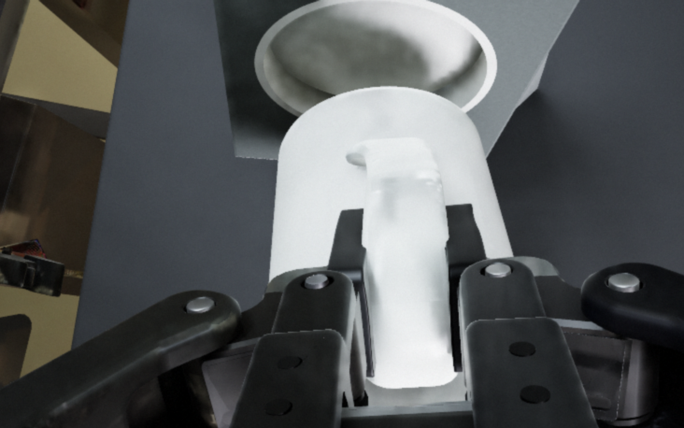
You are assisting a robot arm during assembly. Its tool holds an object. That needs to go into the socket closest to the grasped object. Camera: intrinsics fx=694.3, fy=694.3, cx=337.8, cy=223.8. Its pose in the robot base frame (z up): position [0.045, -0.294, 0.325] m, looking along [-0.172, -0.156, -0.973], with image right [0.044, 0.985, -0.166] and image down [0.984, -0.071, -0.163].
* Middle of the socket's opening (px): [374, 75]
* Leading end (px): [378, 153]
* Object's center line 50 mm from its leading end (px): [390, 279]
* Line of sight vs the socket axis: 56 degrees
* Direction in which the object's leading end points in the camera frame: [-0.04, -0.84, 0.54]
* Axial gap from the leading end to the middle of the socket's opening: 18 mm
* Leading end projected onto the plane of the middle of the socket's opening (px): [380, 109]
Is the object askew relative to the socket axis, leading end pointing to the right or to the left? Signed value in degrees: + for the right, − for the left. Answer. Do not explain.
-6
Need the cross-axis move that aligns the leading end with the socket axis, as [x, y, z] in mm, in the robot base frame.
[-4.7, 0.6, 21.0]
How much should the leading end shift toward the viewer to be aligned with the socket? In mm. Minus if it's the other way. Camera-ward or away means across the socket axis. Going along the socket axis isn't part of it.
21
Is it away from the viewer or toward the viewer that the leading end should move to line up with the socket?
Toward
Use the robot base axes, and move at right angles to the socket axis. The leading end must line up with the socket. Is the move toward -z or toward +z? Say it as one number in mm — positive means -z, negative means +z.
-21
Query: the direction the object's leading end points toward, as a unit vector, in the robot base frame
[-0.92, -0.07, -0.38]
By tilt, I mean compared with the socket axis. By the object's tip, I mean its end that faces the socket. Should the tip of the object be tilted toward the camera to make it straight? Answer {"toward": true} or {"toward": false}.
{"toward": true}
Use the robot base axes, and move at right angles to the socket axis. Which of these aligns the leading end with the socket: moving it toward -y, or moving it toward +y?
+y
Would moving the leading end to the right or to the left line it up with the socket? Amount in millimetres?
Left, 2 mm
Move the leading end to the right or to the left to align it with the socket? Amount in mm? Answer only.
Left, 2 mm
